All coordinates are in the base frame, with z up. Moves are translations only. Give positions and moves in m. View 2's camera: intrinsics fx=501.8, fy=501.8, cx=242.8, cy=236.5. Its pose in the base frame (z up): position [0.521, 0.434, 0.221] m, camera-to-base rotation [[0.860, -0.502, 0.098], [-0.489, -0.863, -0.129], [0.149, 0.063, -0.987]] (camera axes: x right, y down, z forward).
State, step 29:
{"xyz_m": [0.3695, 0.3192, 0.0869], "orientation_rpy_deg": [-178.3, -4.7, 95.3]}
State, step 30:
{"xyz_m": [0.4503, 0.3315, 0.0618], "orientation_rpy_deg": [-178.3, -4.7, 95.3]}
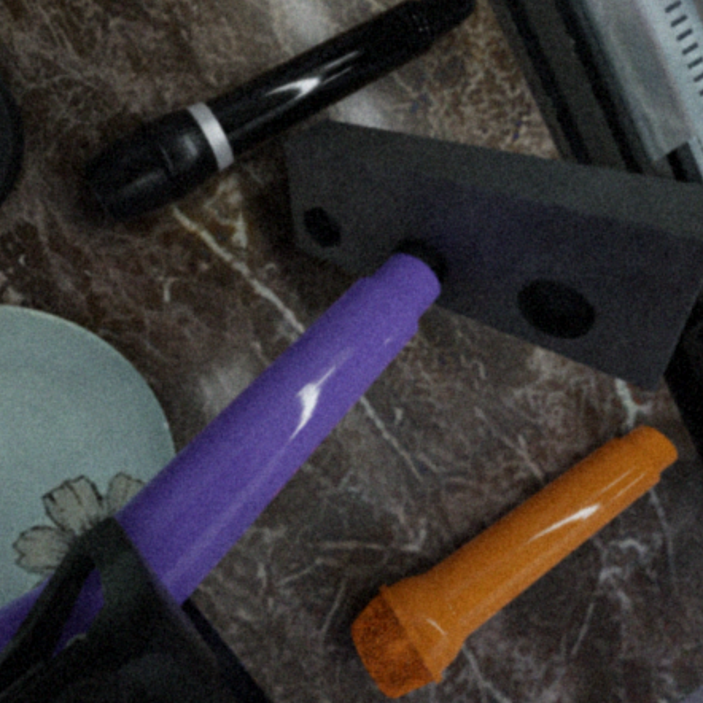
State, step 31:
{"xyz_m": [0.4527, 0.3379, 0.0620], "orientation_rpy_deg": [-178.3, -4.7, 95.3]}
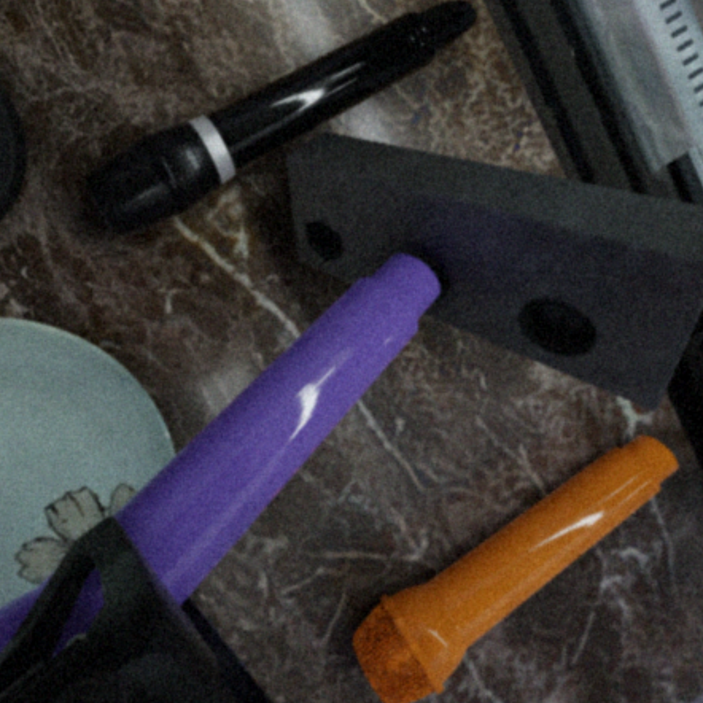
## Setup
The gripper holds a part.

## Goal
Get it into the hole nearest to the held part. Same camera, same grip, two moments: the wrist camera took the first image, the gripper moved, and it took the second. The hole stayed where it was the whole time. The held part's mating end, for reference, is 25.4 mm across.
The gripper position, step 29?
[0.3695, 0.3192, 0.0869]

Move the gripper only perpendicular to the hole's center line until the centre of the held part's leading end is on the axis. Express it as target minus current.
[-0.0012, -0.0041, -0.0024]
